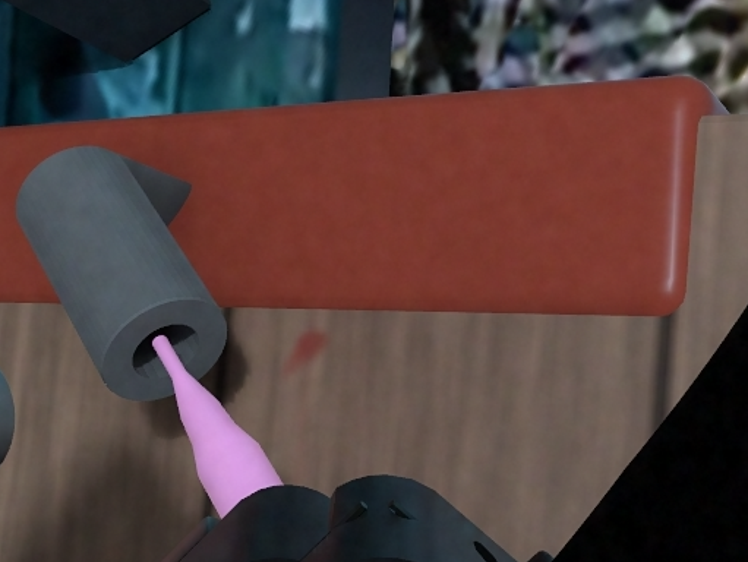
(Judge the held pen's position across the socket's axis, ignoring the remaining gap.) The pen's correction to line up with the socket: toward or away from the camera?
Away
